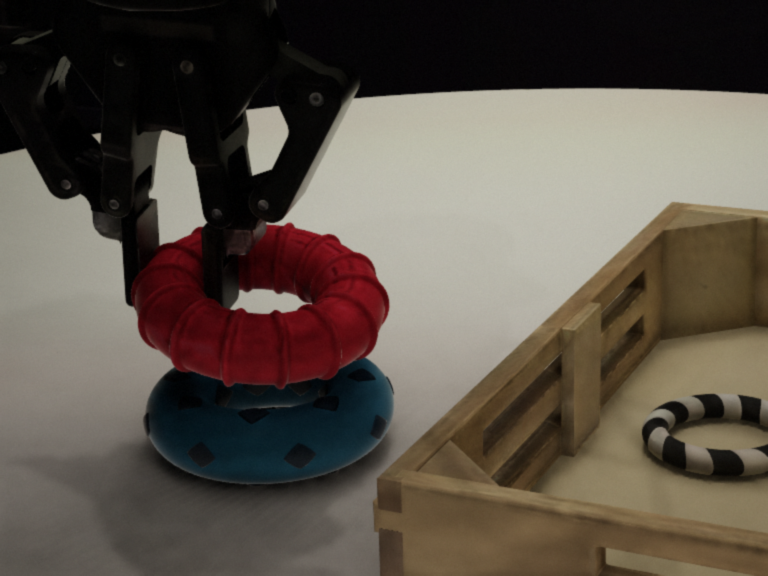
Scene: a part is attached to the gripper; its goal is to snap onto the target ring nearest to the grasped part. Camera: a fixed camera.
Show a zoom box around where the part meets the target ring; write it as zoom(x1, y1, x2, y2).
zoom(60, 196, 440, 576)
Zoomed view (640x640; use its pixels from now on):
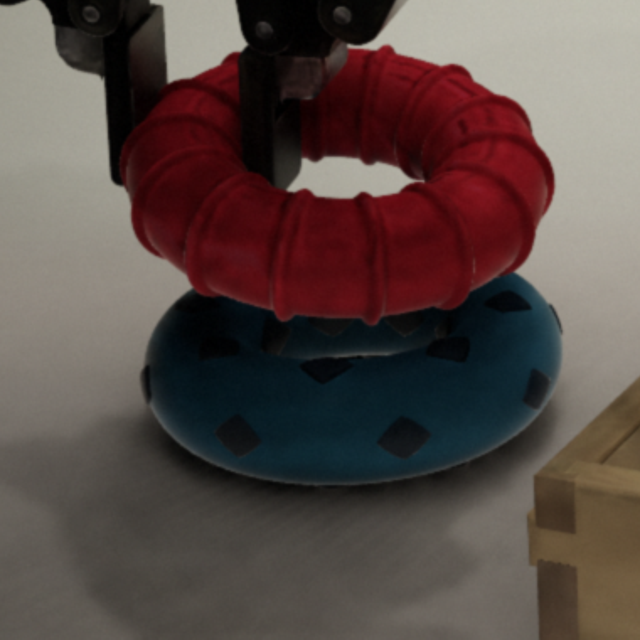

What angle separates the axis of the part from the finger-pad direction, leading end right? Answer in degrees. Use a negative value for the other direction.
-4

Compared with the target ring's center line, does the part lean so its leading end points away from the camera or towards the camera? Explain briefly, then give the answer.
If it were straight, the part would be seen about 69° from end-on
It's seen about 58° from end-on
Its back end leans 69 - 58 = 11° towards the camera, so its leading end points away from the camera
Answer: away

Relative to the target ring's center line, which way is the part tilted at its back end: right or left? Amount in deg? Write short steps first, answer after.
Leading end at [335, 231]
20 mm back along its center line: [338, 155]
If it were straight, that would be at [329, 148]
The difference has a component of 8.6 px right
At about 4.47 px/mm, that's 8.6 / 4.47 = 1.9 mm
Its back end leans asin(1.9 / 20) = 5° that way, so its leading end points left
Answer: right, 5°

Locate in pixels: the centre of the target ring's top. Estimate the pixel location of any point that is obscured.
[350, 298]

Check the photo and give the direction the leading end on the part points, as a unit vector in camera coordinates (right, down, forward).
[-0.07, 0.86, 0.50]

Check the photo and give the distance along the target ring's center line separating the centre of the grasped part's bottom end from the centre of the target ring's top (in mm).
17.9 mm

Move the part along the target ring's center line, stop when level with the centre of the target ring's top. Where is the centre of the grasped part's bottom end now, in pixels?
[340, 303]
